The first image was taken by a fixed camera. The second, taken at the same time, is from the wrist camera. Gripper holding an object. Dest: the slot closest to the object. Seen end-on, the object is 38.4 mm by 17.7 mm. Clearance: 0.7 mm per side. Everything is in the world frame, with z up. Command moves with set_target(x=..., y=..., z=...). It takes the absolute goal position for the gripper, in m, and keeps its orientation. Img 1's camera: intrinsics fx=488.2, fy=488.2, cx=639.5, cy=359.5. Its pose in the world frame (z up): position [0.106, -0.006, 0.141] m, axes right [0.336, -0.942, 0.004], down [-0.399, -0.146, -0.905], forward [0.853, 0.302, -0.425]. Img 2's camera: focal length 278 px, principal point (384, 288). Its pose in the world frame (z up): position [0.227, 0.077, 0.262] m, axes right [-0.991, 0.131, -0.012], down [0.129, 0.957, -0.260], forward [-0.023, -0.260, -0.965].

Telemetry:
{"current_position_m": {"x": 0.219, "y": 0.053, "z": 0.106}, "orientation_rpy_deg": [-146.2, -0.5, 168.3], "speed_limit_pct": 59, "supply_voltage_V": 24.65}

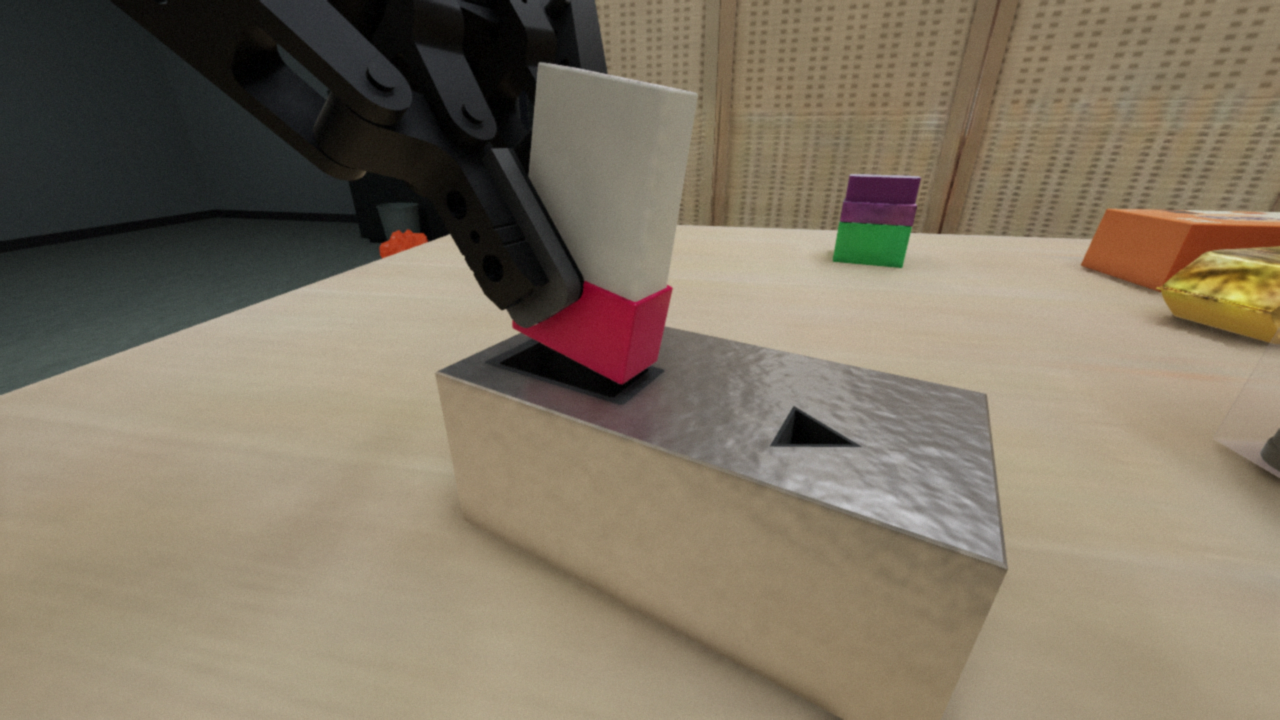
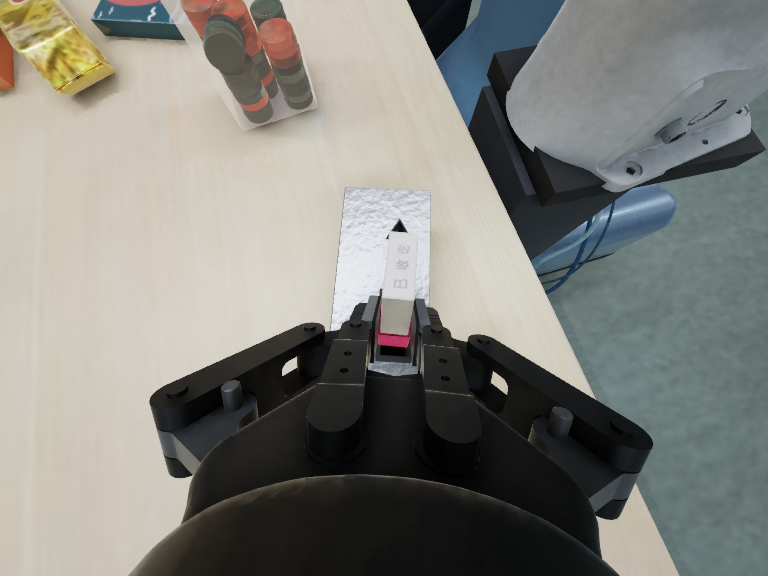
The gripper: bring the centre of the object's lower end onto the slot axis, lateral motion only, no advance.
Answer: set_target(x=0.220, y=0.057, z=0.106)
